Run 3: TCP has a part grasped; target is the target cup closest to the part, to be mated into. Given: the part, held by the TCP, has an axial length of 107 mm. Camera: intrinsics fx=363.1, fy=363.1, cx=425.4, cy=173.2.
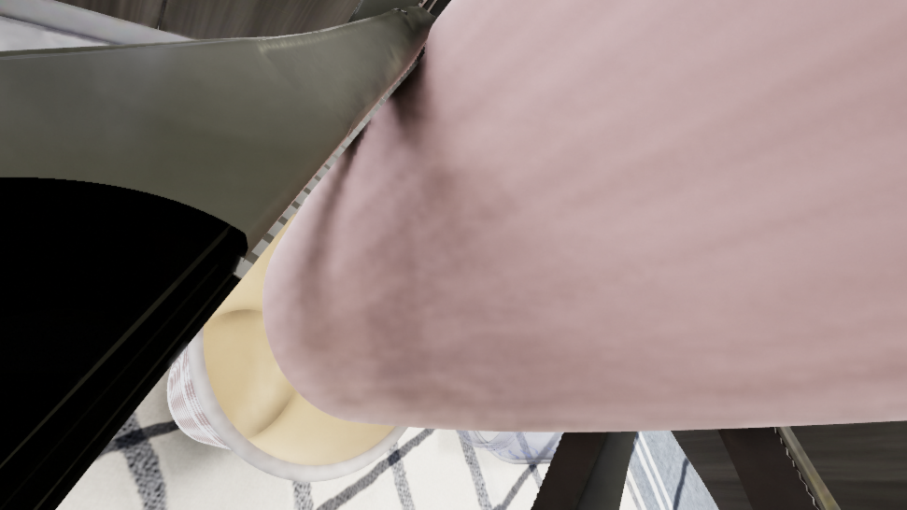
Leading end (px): x=365, y=299
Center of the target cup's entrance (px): x=338, y=315
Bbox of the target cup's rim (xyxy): [202, 209, 429, 466]
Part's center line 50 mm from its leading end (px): x=494, y=227
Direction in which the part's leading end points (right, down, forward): [-0.63, 0.50, 0.59]

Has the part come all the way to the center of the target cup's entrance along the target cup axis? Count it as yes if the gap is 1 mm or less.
No
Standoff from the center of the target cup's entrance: 8.0 mm
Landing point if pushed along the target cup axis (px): x=351, y=307

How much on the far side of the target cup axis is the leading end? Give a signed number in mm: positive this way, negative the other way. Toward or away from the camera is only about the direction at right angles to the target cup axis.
5.1

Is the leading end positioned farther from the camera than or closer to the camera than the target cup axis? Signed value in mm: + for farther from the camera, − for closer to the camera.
5.1

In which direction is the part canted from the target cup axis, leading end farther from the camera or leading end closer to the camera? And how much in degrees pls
Closer, 0.2°

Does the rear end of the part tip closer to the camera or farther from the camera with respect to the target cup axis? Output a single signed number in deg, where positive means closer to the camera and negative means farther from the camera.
-0.2
